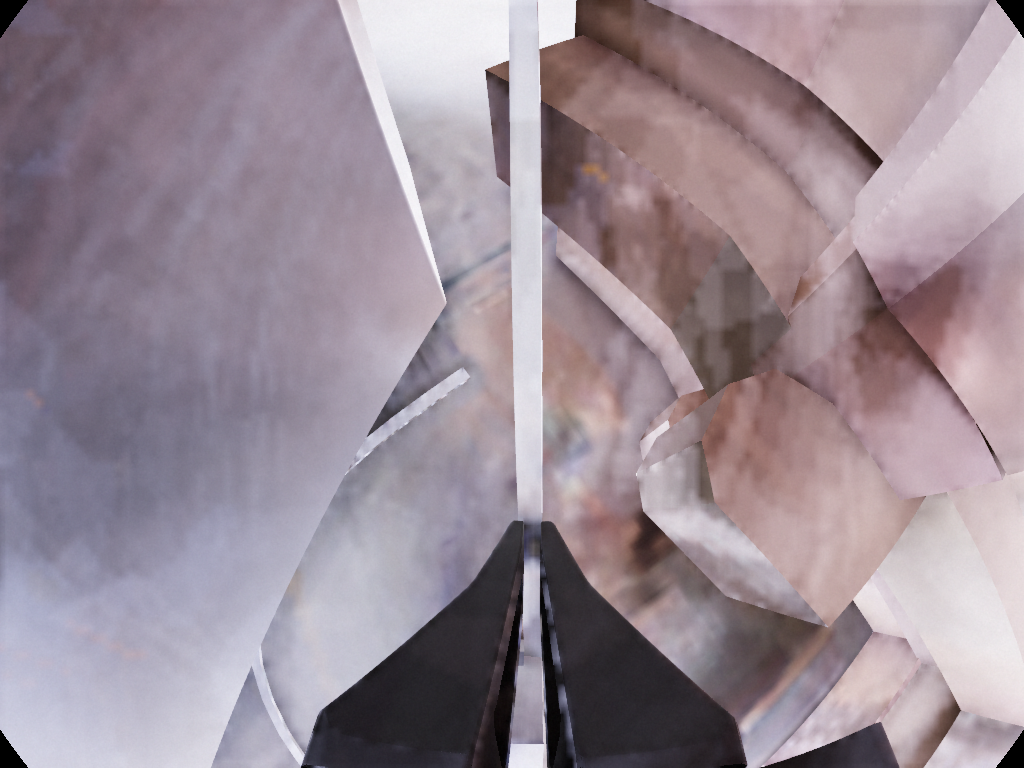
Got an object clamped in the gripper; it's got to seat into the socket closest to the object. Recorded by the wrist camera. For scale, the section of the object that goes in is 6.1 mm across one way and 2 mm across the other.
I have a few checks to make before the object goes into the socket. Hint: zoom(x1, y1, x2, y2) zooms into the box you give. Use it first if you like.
zoom(480, 570, 610, 700)
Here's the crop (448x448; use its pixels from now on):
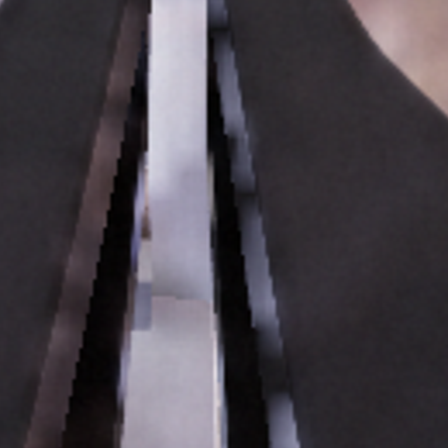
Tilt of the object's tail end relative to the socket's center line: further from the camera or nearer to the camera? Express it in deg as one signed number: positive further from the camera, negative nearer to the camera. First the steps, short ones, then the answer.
Leading end at (184, 291)
30 mm back along its center line: (186, 106)
If it were straight, that would be at (187, 56)
The difference has a component of 42.9 px nearer to the camera
At about 6.16 px/mm, that's 42.9 / 6.16 = 7.0 mm
Its tail end leans asin(7.0 / 30) = 13° that way, so its leading end points further from the camera
So: -13
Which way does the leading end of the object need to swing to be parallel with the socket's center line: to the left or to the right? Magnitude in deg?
1° left
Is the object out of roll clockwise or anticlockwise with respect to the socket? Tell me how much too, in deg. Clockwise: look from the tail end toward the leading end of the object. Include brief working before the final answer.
Across its leading end, its midline runs from (154, 288) to (213, 294)
Matched to the socket, that would run from (154, 291) to (213, 291)
So it's rolled about 8° clockwise
So: 8° clockwise
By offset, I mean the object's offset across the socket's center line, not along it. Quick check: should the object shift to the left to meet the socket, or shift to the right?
It should shift to the left.
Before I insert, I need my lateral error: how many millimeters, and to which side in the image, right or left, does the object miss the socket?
9.2 mm, right
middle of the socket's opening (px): (92, 304)
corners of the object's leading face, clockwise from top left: (156, 280), (214, 286), (212, 301), (152, 295)
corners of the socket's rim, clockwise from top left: (37, 278), (152, 281), (150, 329), (31, 326)
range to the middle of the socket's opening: 15.9 cm
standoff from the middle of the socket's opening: 2.6 mm
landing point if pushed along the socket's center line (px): (183, 308)
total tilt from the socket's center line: 13°
